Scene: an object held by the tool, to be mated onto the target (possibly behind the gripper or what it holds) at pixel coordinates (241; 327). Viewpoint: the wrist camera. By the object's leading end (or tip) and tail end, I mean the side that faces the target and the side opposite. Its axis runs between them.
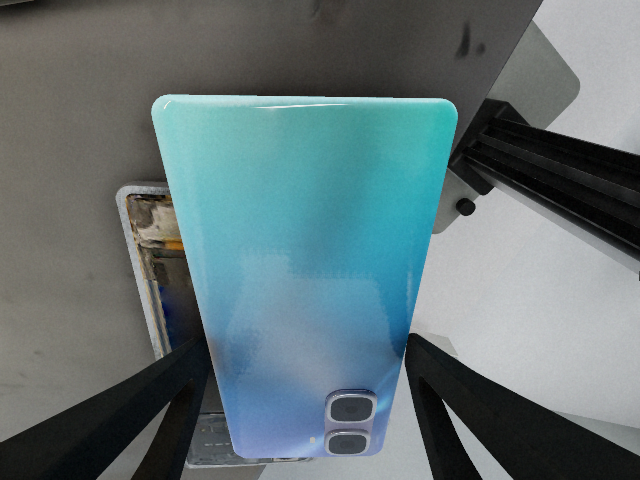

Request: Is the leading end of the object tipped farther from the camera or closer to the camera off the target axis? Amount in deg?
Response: 0.8 deg closer
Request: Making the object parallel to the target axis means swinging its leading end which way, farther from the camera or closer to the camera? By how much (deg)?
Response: 0.8 deg farther
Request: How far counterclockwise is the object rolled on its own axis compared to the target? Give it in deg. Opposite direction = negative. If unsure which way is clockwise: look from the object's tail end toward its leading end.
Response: 4.8
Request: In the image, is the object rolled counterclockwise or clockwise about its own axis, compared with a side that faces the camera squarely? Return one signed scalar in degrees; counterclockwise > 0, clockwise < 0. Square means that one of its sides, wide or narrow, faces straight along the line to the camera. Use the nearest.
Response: 0.8
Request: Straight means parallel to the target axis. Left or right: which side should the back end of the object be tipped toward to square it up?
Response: Right
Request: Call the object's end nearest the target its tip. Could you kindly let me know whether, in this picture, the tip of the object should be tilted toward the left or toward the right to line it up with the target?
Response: The tip should be tilted toward the left.
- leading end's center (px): [308, 340]
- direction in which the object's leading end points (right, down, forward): [-0.02, -0.51, 0.86]
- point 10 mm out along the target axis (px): [237, 348]
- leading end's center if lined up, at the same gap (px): [238, 342]
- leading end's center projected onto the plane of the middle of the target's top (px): [307, 325]
